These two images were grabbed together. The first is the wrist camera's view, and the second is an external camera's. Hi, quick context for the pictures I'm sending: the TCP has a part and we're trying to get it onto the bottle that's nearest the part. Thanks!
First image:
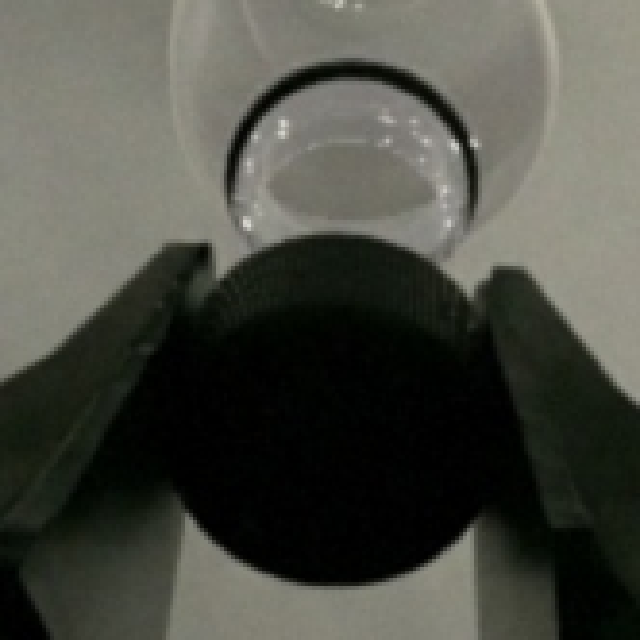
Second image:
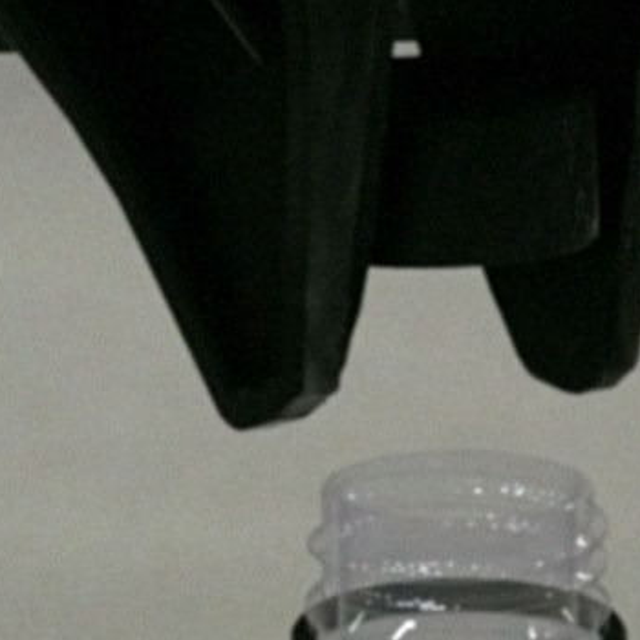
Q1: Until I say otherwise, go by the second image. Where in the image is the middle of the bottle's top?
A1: (457, 485)
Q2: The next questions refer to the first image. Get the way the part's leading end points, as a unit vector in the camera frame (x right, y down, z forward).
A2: [0.03, -0.34, 0.94]
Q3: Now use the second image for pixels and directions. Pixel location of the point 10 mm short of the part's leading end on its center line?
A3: (431, 126)
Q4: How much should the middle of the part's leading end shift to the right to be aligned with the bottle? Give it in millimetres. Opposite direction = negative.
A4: 2.1
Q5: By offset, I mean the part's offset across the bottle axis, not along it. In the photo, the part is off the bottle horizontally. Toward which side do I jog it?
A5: The right side
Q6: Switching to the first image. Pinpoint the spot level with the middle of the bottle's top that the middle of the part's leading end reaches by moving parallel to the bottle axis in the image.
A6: (345, 266)
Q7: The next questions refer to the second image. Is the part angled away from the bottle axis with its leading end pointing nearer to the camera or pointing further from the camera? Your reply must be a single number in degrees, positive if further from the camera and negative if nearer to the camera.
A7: -2
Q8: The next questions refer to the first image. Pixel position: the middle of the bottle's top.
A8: (348, 234)
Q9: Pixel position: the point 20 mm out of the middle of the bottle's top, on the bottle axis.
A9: (343, 321)
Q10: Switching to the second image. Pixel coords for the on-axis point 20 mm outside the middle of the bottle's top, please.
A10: (456, 271)
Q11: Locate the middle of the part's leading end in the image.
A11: (432, 234)
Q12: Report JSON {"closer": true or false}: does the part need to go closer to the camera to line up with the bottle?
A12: {"closer": true}
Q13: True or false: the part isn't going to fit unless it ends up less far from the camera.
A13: True
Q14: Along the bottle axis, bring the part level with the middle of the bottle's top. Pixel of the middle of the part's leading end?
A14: (434, 476)
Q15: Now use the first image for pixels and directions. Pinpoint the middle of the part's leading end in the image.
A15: (338, 370)
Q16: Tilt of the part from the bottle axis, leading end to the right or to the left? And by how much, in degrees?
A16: right, 1°
